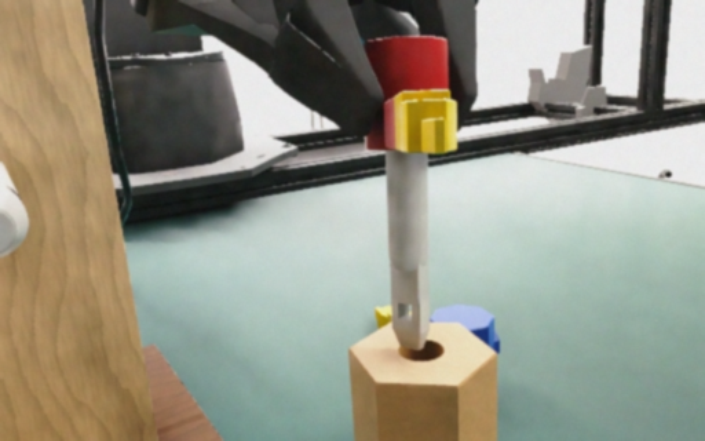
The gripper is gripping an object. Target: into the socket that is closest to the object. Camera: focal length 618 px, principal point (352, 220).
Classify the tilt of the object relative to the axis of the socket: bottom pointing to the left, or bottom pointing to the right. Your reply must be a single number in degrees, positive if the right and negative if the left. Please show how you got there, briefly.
Bottom at (411, 347)
50 mm back along its center line: (406, 146)
If it were straight, that would be at (403, 149)
The difference has a component of 2.4 px to the right
At about 4.31 px/mm, that's 2.4 / 4.31 = 0.6 mm
Its tail end leans asin(0.6 / 50) = 1° that way, so its bottom points to the left
=> -1

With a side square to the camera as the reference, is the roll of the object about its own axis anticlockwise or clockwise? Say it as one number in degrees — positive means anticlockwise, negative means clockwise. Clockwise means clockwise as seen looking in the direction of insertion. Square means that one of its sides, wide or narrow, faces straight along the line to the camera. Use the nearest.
-35

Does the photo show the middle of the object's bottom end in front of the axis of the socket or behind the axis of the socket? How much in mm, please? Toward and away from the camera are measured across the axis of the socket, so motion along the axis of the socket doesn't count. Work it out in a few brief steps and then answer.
Bottom at (411, 347), socket at (421, 350)
Gap along the axis ≈ 1.4 mm
Pushed straight in, it lands at (411, 352)
Its miss has a component of 2.4 px toward the viewer
Scale that way ≈ 1.94 px/mm
Offset = 2.4 / 1.94 = 1.2 mm
=> 1.2 mm in front

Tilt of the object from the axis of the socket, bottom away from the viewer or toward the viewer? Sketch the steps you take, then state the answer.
If it were straight, the object would be seen about 62° from end-on
It's seen about 70° from end-on
Its tail end leans 70 - 62 = 8° away from the viewer, so its bottom points toward the viewer
=> Toward

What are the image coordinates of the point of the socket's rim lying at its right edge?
(444, 349)

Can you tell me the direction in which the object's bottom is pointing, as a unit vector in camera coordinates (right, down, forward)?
[0.04, 0.99, 0.14]
